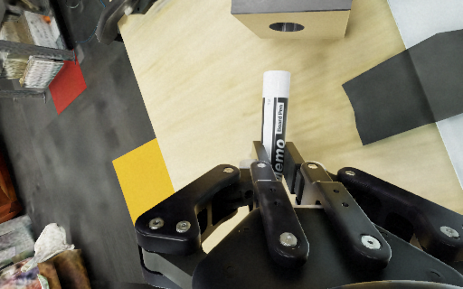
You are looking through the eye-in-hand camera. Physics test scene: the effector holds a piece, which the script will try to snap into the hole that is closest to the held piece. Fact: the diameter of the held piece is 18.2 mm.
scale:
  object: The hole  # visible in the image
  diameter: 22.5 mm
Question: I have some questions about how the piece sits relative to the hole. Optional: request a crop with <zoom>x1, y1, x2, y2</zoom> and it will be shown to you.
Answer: <zoom>200, 0, 380, 180</zoom>
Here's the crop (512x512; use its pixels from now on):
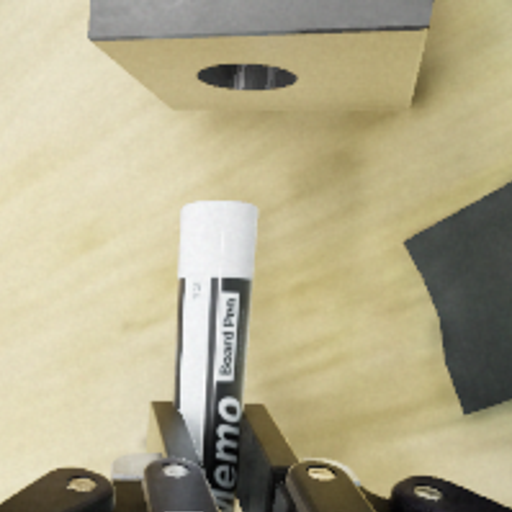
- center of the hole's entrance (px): (246, 77)
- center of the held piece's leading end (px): (219, 207)
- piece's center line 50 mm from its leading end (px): (207, 412)
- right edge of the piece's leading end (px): (258, 207)
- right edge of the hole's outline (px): (297, 80)
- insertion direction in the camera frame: [0.09, -0.97, -0.24]
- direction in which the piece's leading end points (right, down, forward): [0.04, -0.99, -0.13]
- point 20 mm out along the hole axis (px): (234, 170)
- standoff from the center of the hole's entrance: 28 mm
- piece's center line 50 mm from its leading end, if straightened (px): (193, 408)
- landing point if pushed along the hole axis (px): (235, 80)
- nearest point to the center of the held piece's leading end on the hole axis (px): (229, 207)
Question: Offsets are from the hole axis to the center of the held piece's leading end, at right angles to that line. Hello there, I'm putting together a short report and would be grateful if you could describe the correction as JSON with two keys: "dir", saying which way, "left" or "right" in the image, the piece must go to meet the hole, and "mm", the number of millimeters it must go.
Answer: {"dir": "right", "mm": 2}
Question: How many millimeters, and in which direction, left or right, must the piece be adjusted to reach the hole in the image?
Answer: 2 mm, right
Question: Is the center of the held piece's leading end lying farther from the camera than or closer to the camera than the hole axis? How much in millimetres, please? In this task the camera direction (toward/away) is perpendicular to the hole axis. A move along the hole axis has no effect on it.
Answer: farther, 2 mm
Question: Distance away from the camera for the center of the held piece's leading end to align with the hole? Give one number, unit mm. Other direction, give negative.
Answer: -2
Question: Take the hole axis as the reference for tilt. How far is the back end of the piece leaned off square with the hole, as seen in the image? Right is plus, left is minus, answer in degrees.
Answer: 4.1°
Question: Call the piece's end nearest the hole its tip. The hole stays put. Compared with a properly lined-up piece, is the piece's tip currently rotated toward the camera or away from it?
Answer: The tip is rotated 6.0° away from the camera.
